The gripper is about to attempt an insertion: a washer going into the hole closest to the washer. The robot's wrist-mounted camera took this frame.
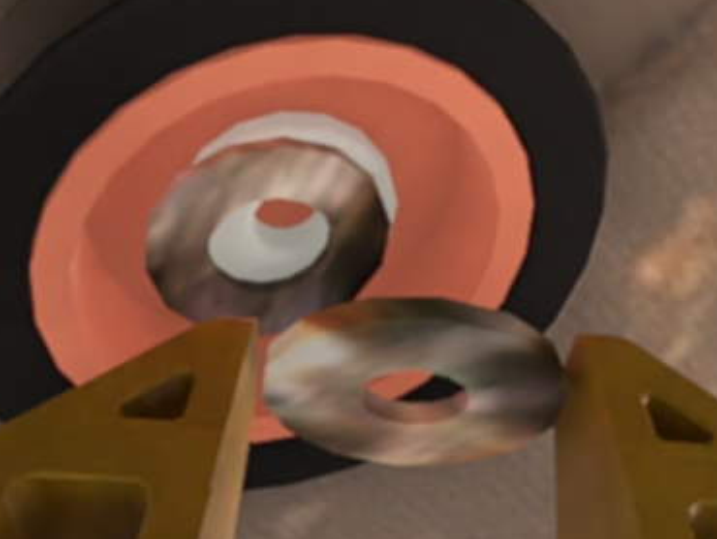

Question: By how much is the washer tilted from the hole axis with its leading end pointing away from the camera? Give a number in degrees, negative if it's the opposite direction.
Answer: -13
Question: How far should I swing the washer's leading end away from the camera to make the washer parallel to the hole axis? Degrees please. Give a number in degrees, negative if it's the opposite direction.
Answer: 13
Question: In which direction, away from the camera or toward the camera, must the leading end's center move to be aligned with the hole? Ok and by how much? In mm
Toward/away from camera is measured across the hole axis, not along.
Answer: 9 mm toward
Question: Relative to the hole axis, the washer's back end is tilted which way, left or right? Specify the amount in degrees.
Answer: 16° left
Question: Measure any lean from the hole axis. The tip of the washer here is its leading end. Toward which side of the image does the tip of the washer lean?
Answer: Right
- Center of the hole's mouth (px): (293, 260)
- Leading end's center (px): (415, 377)
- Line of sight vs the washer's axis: 61°
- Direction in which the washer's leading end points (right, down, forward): [0.00, -0.71, 0.70]
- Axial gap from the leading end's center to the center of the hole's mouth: 12 mm
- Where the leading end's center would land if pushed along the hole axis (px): (391, 296)
